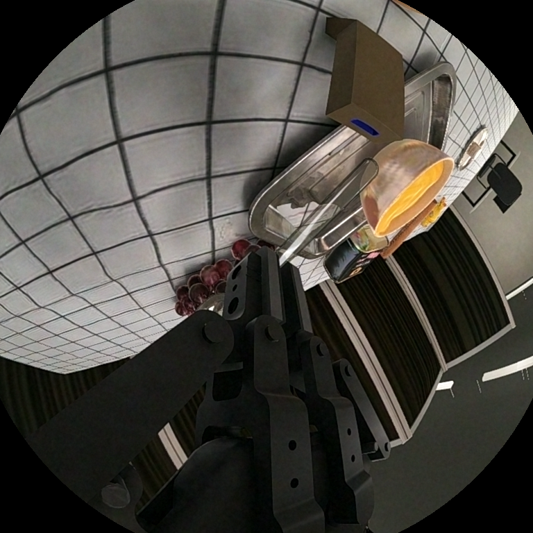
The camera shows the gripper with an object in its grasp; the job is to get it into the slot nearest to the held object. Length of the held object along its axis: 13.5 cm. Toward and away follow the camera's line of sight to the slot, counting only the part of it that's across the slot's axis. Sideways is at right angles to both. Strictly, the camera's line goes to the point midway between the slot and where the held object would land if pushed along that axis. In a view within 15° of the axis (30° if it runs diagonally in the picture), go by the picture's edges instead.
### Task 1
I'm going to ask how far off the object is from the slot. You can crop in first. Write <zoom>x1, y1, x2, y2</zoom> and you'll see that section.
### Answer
<zoom>290, 70, 470, 250</zoom>
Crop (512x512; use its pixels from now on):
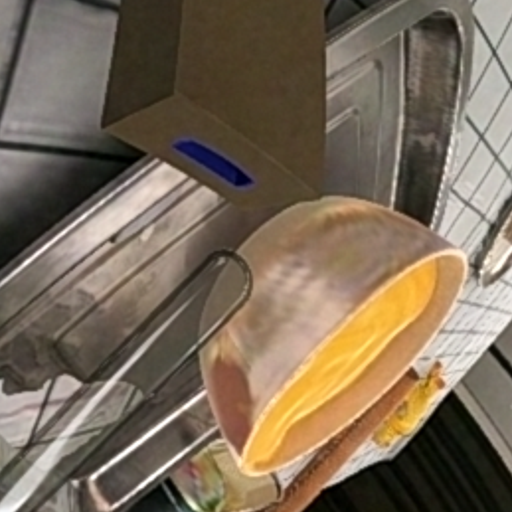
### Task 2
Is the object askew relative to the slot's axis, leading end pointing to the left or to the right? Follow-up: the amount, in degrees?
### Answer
Right, 32°
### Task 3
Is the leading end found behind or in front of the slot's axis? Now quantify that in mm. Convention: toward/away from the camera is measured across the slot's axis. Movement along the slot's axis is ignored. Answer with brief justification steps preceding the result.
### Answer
Leading end at (246, 261), slot at (217, 163)
Gap along the axis ≈ 13.1 mm
Pushed straight in, it lands at (255, 186)
Its miss has a component of 14.3 px away from the viewer
Scale that way ≈ 2.91 px/mm
Offset = 14.3 / 2.91 = 4.9 mm
Answer: Behind, 4.9 mm
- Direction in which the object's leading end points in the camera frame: [0.64, -0.65, -0.40]
